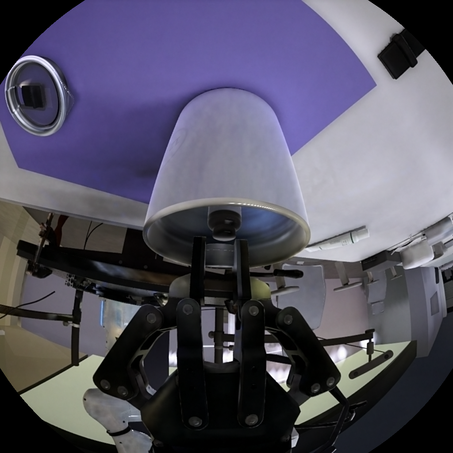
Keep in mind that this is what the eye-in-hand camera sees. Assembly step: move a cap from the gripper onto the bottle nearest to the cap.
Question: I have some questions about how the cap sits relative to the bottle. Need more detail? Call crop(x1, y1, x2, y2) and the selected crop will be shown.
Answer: crop(170, 200, 270, 300)
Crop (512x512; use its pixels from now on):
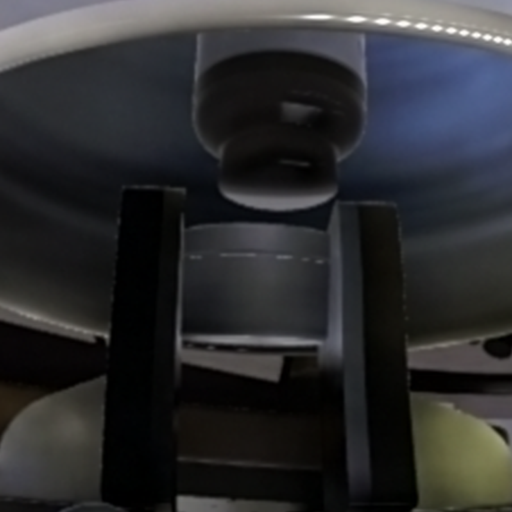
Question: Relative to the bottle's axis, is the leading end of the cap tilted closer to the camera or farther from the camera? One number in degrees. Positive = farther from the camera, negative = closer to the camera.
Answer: -11
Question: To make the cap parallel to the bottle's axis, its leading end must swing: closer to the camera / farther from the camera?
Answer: farther
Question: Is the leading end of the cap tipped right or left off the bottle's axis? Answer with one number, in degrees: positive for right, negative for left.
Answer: 0
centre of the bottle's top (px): (278, 186)
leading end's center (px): (256, 238)
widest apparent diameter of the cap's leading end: 164 px
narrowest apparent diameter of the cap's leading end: 28 px
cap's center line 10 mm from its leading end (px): (254, 314)
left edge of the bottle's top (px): (217, 185)
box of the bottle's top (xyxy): [218, 160, 337, 210]
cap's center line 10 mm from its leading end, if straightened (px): (254, 311)
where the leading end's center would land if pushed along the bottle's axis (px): (258, 186)
